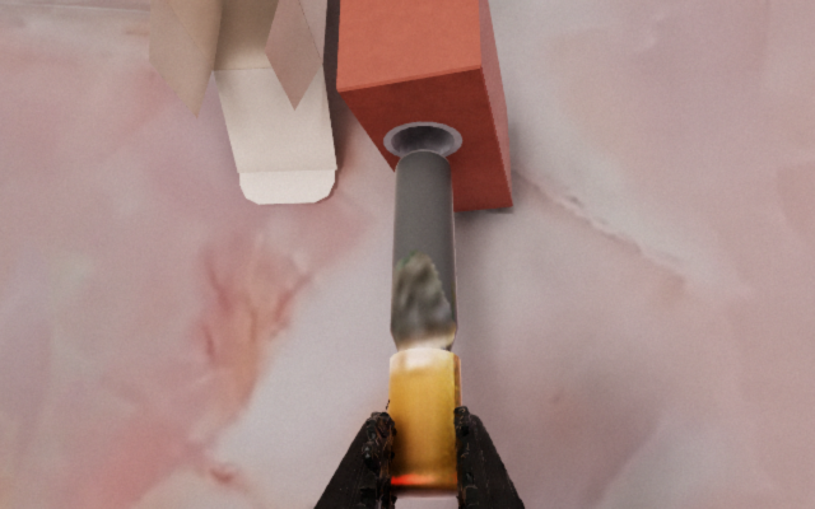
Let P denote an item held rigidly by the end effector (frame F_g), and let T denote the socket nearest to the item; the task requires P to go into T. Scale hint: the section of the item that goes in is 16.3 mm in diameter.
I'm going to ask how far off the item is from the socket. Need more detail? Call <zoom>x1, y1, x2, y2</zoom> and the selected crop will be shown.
<zoom>280, 130, 560, 410</zoom>
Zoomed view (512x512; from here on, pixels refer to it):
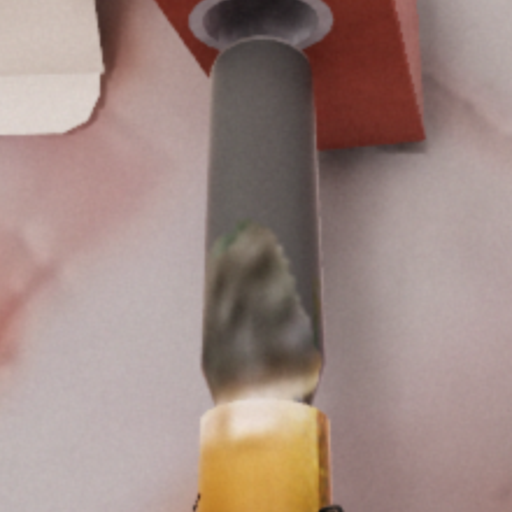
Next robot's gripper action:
Swing the item's back end 16° further from the camera, pivoting on its leading end. Shift the item 0.008 m nearer to the camera. Then push it straight in.
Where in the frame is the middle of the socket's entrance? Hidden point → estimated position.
(260, 23)
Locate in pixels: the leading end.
(261, 69)
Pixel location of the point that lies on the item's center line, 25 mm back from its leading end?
(261, 199)
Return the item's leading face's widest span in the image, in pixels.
101
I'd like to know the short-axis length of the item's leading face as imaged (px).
69
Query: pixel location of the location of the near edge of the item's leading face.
(261, 33)
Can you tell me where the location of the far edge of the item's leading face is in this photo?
(261, 103)
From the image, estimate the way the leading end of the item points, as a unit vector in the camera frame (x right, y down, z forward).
[0.02, -0.84, 0.54]
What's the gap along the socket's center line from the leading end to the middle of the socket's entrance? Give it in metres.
0.004 m
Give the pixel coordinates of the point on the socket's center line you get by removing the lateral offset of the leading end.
(260, 45)
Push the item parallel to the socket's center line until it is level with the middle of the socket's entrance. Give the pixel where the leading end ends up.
(261, 48)
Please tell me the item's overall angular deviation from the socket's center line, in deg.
16
